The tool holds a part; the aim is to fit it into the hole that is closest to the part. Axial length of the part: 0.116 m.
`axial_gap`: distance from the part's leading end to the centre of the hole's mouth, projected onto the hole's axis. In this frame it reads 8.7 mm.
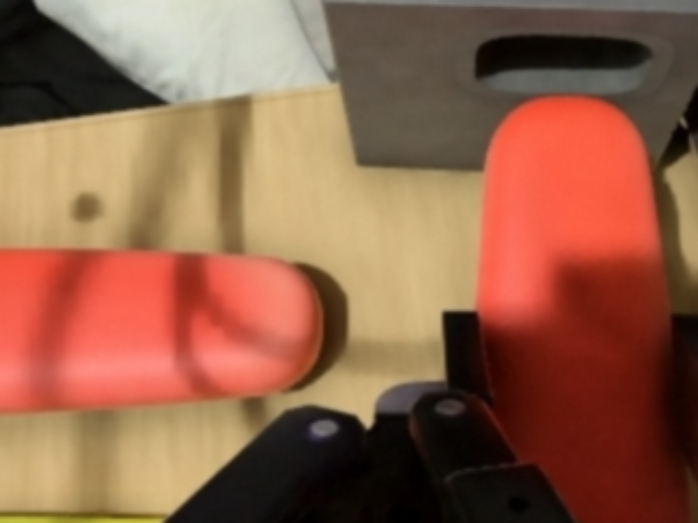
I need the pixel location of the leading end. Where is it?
(562, 104)
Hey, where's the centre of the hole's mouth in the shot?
(561, 66)
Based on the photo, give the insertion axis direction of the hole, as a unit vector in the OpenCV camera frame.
[0.06, -0.92, 0.38]
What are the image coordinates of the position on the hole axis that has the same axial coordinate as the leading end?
(561, 100)
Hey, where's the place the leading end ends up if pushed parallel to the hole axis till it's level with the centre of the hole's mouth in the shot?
(562, 70)
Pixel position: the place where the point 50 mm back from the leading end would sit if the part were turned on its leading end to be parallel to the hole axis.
(564, 325)
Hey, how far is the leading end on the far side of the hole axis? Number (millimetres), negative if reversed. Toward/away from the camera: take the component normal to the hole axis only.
1.7
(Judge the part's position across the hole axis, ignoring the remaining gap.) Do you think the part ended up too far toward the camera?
No
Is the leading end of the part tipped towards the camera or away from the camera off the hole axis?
Towards
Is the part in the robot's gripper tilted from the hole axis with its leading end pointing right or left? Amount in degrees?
Left, 1°
